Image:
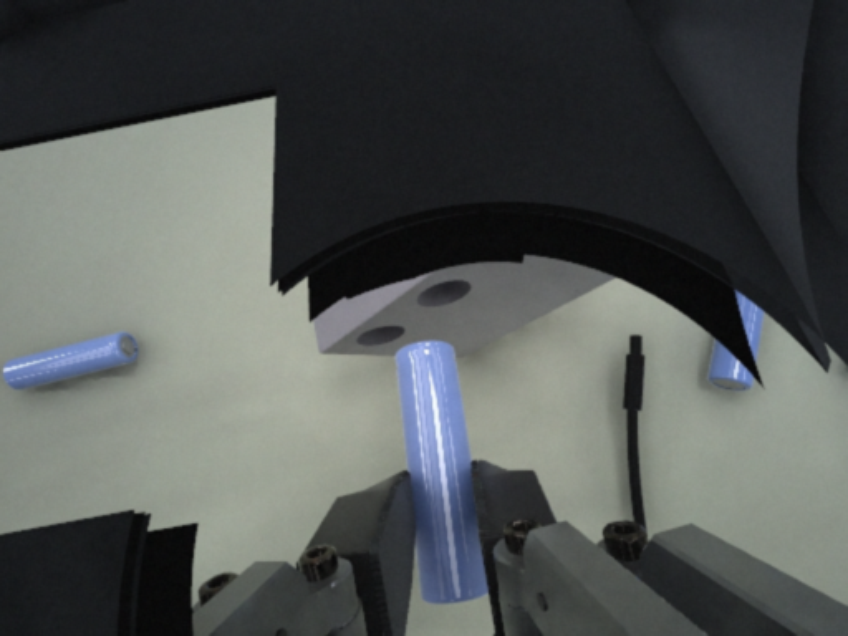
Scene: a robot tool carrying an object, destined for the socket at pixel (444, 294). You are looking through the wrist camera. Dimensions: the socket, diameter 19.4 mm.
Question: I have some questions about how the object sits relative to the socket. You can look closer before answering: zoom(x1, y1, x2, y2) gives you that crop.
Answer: zoom(180, 220, 570, 610)
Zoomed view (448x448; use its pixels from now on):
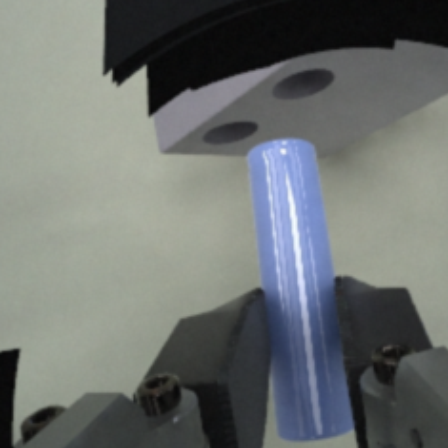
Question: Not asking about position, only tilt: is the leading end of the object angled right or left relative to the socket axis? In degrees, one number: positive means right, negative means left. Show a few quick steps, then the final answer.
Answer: Leading end at [280, 149]
50 mm back along its center line: [308, 356]
If it were straight, that would be at [334, 351]
The difference has a component of 26.1 px left
At about 4.38 px/mm, that's 26.1 / 4.38 = 6.0 mm
Its back end leans asin(6.0 / 50) = 7° that way, so its leading end points right
So: 7
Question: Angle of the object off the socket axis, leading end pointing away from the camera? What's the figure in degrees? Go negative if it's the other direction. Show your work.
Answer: If it were straight, the object would be seen about 73° from end-on
It's seen about 71° from end-on
Its back end leans 73 - 71 = 2° closer to the camera, so its leading end points farther from the camera
So: 2
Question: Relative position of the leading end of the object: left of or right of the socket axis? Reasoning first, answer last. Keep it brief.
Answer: Leading end at [280, 149], socket at [303, 85]
Gap along the axis ≈ 21.1 mm
Pushed straight in, it lands at [261, 78]
Its miss has a component of 38.3 px left
Scale that way ≈ 3.47 px/mm
Offset = 38.3 / 3.47 = 11.0 mm
So: Left
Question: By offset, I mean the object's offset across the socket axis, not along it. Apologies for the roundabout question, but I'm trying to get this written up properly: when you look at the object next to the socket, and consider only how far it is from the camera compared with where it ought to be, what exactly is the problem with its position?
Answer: It's too close to the camera
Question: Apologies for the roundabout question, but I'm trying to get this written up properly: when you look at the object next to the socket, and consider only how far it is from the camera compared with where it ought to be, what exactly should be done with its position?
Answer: Move it farther from the camera
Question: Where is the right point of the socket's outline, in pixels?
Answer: [334, 76]
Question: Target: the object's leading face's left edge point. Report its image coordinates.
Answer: [246, 154]
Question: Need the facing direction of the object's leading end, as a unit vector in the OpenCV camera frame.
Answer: [-0.13, -0.91, 0.39]
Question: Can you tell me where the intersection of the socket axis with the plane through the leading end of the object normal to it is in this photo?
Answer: [322, 150]
